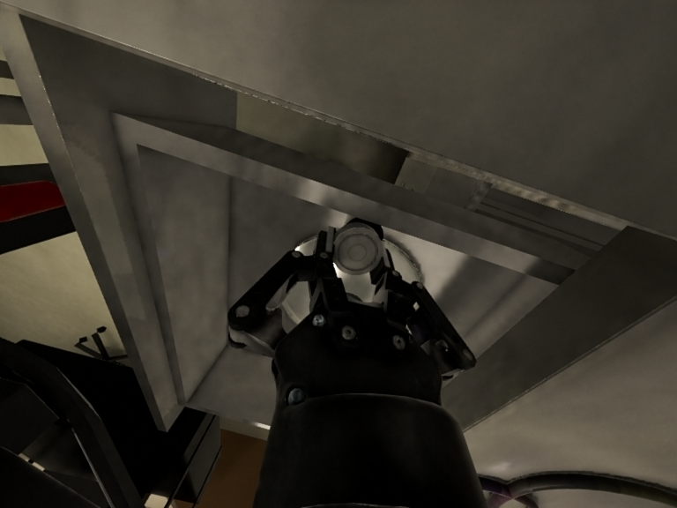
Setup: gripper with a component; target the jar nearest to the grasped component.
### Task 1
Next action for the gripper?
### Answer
Tilt the component's tail end 10 degrees left and 4 degrees away from the camera, pivoting on its leading end. Move the component 6.3 mm right and 4.8 mm away from the camera. Then guide it straight on.
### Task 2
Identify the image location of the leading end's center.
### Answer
(355, 246)
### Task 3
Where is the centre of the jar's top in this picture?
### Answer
(362, 236)
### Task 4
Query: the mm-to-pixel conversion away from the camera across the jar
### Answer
0.9
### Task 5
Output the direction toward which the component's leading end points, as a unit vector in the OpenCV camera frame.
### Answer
[-0.06, -0.43, 0.90]
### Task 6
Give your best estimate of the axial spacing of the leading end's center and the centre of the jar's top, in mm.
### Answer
32.7
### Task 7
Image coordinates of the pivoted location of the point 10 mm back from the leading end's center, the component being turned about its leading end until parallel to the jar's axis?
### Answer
(354, 252)
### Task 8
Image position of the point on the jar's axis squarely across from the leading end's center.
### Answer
(362, 251)
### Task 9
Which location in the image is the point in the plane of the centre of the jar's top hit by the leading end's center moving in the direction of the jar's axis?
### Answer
(356, 231)
